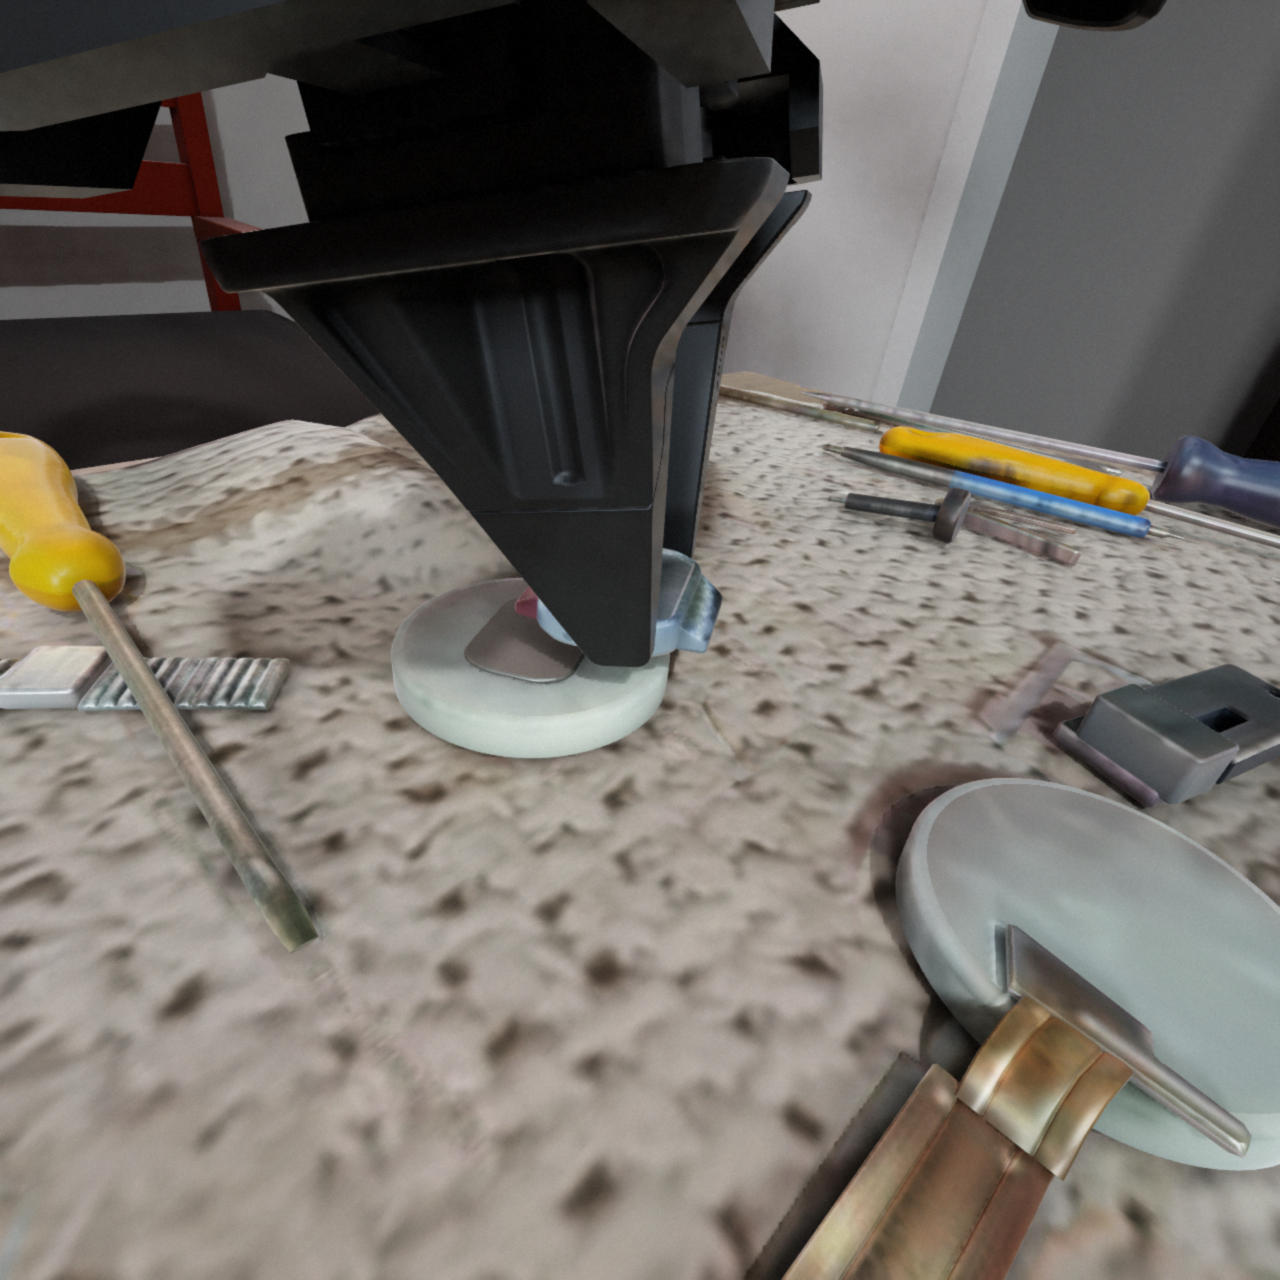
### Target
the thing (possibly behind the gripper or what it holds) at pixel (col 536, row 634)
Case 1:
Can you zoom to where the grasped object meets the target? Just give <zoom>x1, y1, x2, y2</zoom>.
<zoom>380, 430, 860, 910</zoom>
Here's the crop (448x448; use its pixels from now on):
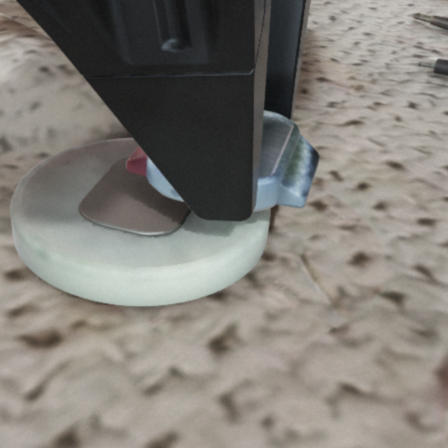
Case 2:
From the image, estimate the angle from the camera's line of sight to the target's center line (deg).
58°
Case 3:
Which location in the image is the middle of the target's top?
(146, 190)
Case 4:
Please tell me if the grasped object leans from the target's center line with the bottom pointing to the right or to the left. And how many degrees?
0°
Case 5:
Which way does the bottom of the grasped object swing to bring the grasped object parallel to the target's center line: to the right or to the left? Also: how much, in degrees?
0°
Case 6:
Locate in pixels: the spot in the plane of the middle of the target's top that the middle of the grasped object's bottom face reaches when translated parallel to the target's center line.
(222, 194)
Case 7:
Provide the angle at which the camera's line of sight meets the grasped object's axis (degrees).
60°
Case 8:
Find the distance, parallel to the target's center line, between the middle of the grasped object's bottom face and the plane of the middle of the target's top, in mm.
7 mm
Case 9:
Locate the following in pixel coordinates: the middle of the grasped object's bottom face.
(225, 167)
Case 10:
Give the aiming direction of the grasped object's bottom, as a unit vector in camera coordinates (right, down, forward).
[-0.09, 0.84, 0.53]
